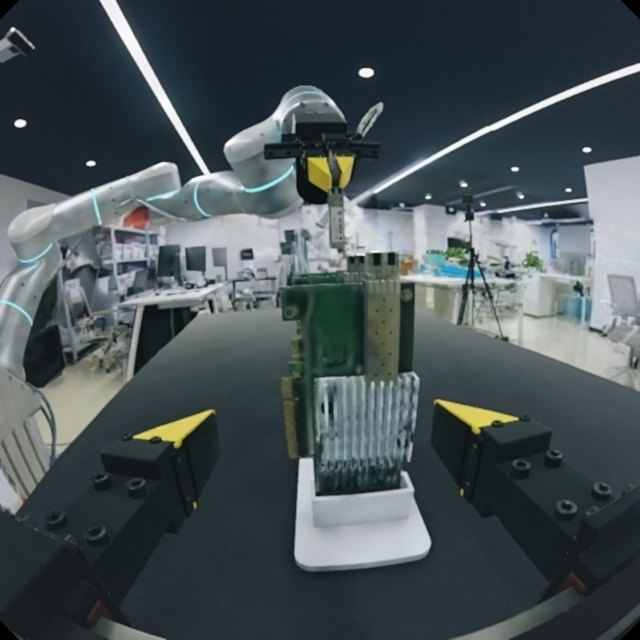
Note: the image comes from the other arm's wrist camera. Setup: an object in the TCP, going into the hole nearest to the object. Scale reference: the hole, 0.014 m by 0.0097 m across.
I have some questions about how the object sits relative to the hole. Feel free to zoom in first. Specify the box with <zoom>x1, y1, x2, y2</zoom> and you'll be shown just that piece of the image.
<zoom>280, 170, 390, 280</zoom>
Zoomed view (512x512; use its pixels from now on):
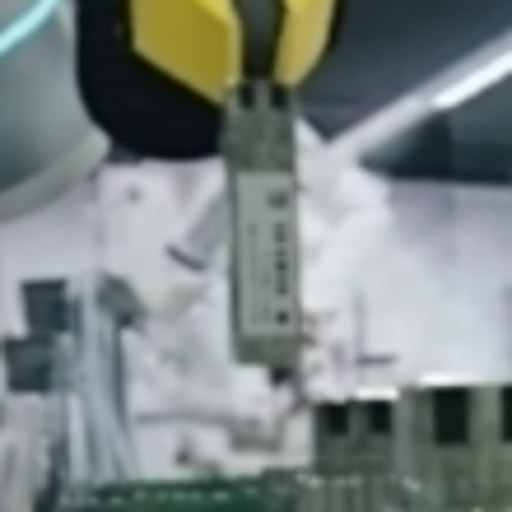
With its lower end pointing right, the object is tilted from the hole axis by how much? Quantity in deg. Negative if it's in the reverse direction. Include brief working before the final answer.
Lower end at (265, 366)
50 mm back along its center line: (258, 118)
If it were straight, that would be at (254, 121)
The difference has a component of 4.3 px right
At about 5.06 px/mm, that's 4.3 / 5.06 = 0.8 mm
Its back end leans asin(0.8 / 50) = 1° that way, so its lower end points left
=> -1
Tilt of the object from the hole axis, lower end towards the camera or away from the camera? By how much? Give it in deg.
away, 3°
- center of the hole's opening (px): (299, 464)
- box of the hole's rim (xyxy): [263, 462, 336, 466]
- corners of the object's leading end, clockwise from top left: (227, 367), (294, 365), (304, 366), (235, 367)
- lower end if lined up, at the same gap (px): (295, 367)
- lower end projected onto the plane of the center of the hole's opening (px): (269, 466)
